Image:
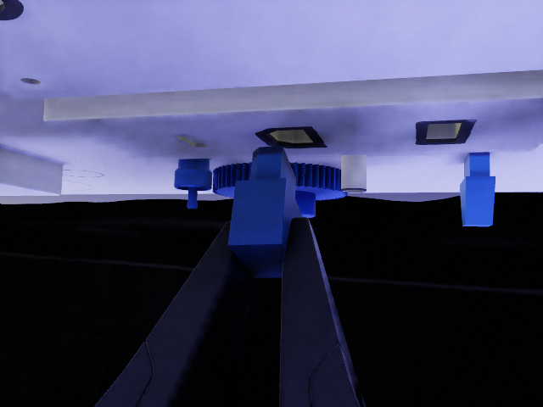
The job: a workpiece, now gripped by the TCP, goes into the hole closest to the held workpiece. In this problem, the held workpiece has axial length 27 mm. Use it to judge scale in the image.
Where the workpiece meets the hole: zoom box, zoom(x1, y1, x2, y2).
zoom(170, 80, 370, 280)
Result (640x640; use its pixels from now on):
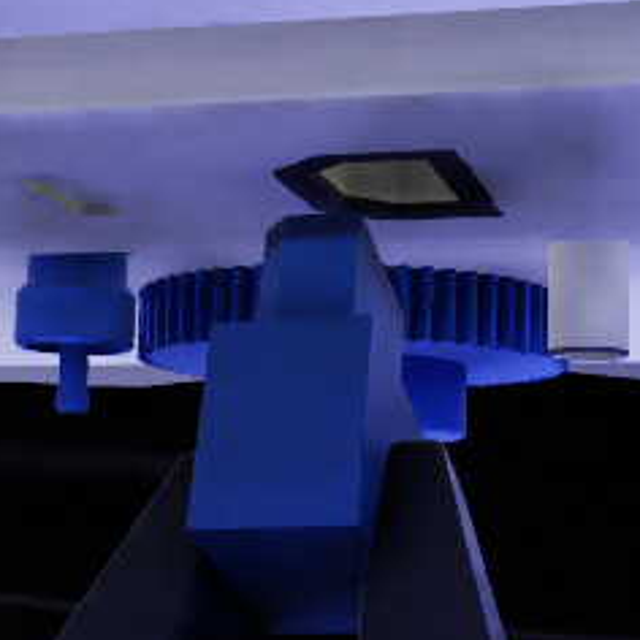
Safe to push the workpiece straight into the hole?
No. Tilt the workpiece's tail end 3° to the right and 22° further from the camera, pivoting on its leading end. Shift the workpiece 4 mm to the right. Then guide it straight in.
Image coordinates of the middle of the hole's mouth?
(387, 189)
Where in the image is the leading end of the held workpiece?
(335, 270)
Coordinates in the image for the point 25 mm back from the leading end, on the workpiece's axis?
(310, 563)
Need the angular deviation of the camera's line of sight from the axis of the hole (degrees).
77°
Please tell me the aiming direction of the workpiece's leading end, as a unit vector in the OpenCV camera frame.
[0.07, -0.89, 0.46]
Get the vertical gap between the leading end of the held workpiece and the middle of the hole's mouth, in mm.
7 mm
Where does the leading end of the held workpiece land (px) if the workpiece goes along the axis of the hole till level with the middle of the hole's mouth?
(337, 187)
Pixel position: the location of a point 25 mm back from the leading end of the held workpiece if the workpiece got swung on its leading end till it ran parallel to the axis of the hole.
(327, 586)
